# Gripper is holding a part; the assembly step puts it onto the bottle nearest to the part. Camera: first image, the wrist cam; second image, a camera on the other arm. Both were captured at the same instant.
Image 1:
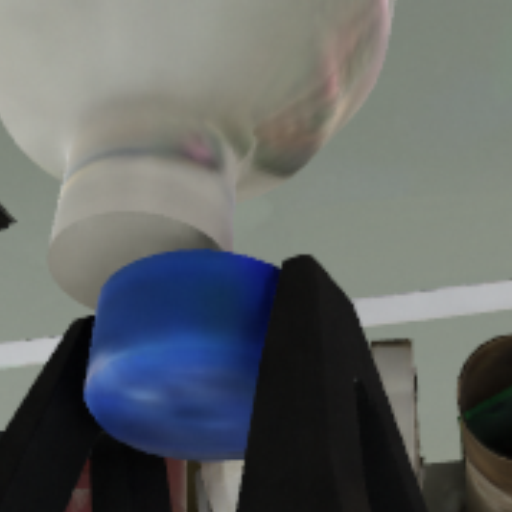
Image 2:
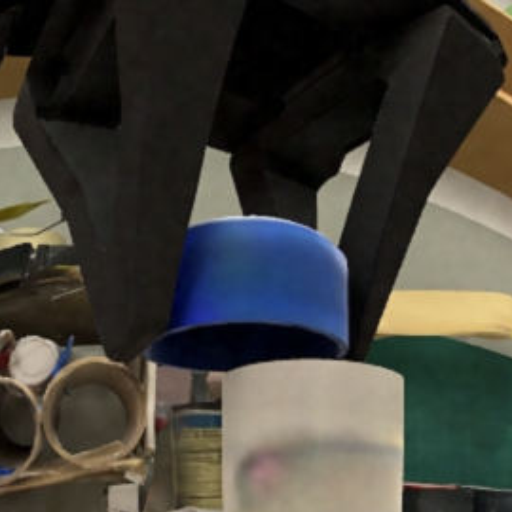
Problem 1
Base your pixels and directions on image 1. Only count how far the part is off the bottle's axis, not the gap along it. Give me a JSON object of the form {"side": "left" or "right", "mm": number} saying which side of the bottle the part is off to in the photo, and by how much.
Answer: {"side": "right", "mm": 9.2}
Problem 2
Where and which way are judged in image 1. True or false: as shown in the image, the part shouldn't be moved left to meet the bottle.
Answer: False
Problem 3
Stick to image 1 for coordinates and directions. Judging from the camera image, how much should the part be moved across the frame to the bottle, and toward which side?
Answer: 9.2 mm toward the left
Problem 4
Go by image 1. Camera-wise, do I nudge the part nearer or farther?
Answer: nearer
